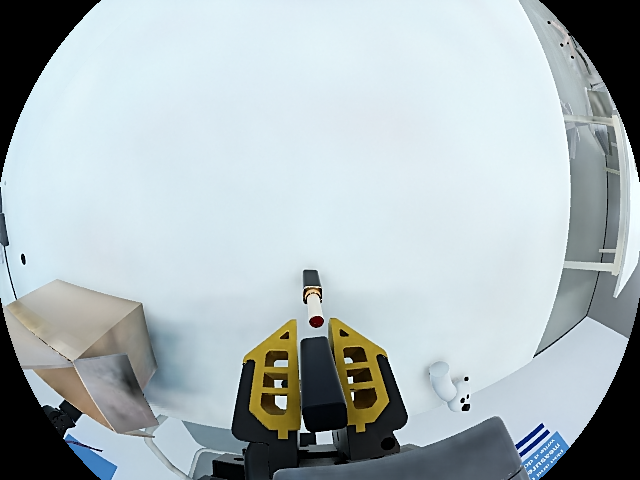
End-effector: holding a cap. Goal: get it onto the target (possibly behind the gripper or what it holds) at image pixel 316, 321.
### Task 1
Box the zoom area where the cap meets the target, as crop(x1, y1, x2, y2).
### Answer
crop(240, 280, 380, 420)
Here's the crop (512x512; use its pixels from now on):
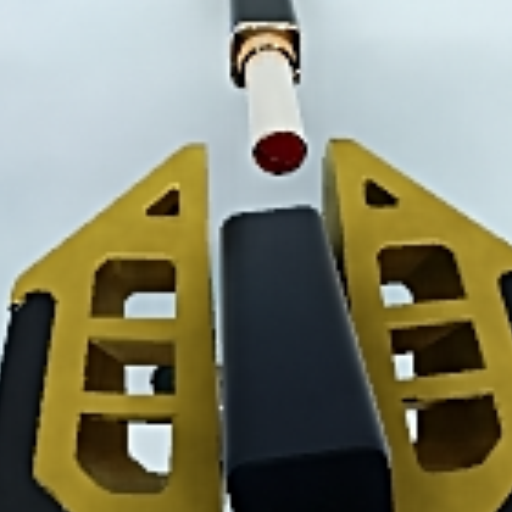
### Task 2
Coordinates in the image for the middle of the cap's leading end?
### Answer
[275, 253]
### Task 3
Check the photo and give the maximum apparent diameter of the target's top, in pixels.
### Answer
56 px
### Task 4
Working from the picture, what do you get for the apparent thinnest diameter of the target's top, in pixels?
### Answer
46 px
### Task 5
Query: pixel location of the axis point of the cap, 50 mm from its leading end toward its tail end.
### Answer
[311, 493]
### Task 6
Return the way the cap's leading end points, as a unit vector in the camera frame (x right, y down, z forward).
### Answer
[-0.08, -0.01, 1.00]
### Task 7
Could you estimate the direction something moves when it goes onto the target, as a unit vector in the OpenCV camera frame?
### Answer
[-0.09, -0.18, 0.98]
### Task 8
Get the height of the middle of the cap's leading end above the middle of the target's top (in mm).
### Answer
23 mm
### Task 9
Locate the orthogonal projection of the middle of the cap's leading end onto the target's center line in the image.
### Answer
[292, 235]
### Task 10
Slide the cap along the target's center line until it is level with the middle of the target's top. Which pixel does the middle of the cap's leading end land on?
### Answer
[265, 169]
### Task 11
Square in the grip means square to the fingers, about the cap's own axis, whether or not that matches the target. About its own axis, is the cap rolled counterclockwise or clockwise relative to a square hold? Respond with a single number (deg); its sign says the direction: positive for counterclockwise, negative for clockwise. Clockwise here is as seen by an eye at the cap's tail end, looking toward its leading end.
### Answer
6
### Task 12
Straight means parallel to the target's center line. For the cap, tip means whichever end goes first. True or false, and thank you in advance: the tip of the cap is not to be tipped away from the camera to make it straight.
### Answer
True
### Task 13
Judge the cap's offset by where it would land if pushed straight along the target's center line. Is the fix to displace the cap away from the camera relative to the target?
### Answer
No
